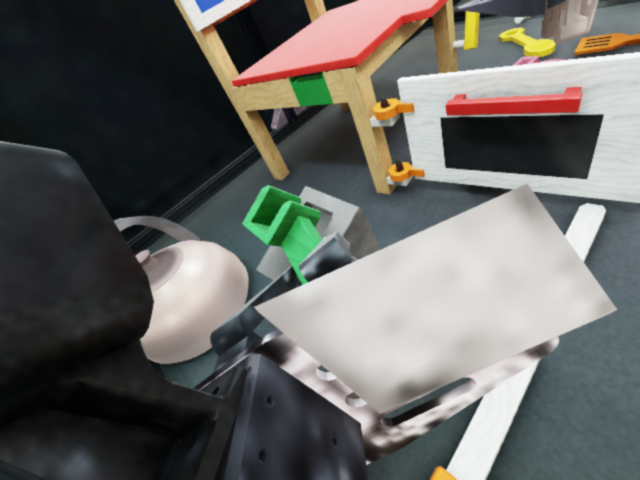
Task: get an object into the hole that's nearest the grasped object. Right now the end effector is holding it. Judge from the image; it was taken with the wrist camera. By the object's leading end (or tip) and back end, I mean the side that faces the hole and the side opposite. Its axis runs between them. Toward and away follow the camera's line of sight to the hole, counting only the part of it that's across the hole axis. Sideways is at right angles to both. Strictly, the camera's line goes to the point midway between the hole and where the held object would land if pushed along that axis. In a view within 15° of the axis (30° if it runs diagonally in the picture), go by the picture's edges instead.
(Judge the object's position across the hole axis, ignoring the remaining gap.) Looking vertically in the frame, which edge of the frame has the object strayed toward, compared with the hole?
The bottom edge

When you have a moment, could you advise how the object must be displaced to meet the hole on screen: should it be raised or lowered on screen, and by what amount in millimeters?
Raised, 1.5 mm

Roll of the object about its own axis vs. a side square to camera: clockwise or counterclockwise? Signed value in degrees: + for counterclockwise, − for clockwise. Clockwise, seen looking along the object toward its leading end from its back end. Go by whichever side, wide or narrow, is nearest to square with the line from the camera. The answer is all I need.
-20

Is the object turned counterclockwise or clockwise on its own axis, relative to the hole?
Clockwise

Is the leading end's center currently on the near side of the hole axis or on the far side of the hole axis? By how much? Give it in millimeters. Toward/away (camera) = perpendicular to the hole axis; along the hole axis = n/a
Near side, 3.3 mm

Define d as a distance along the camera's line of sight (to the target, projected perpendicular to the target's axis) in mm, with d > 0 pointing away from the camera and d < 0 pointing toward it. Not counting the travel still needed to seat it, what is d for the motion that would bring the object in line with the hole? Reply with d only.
3.3

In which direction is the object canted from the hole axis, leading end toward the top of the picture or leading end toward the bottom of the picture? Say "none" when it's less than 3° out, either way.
Up

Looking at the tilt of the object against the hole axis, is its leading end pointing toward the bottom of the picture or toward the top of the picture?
Up
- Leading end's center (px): (300, 222)
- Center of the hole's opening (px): (308, 226)
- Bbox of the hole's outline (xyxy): [282, 200, 334, 254]
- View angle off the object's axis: 31°
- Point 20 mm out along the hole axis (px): (295, 215)
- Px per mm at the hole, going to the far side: 1.1
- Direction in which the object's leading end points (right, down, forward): [0.45, 0.08, 0.89]
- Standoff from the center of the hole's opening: 15.3 mm
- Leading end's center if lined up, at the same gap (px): (299, 218)
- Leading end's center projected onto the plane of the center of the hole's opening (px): (309, 230)
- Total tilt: 15°
